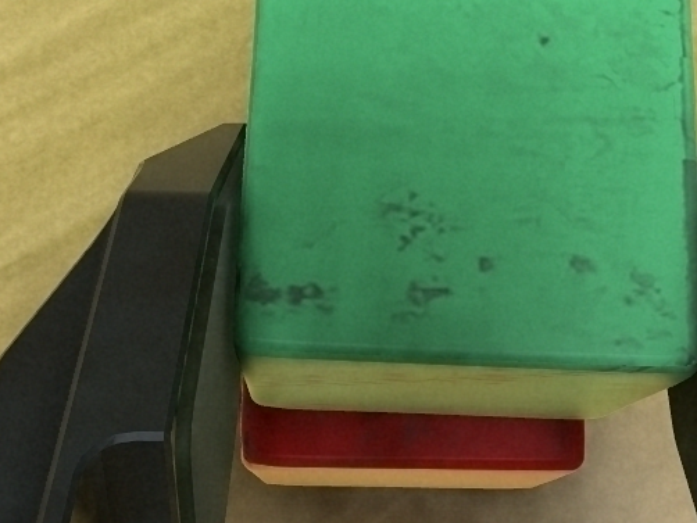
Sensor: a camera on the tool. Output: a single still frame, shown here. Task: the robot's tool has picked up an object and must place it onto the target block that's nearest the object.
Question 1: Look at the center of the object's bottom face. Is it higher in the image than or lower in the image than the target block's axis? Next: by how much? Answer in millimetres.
Higher, 5.8 mm
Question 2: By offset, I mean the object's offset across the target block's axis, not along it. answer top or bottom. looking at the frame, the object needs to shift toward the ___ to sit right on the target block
bottom
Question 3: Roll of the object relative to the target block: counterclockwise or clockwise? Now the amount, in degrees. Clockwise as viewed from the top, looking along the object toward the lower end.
Clockwise, 1°
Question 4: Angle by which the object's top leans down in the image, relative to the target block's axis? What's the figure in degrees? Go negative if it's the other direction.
0
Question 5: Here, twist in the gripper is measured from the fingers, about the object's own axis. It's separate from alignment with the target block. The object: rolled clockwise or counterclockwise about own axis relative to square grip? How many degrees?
Clockwise, 1°
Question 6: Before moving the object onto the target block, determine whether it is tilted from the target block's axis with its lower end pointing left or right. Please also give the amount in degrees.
Left, 1°
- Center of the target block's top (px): (415, 296)
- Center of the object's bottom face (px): (432, 244)
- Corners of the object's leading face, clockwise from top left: (272, 78), (595, 95), (603, 422), (251, 408)
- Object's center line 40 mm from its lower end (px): (476, 134)
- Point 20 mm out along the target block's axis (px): (427, 257)
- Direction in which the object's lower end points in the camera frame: [-0.06, 0.30, 0.95]
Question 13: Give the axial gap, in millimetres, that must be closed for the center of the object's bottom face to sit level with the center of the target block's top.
Hard to tell when looking along the axis: about 0 to 8 mm. A look from the side would help.
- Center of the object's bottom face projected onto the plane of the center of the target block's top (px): (430, 248)
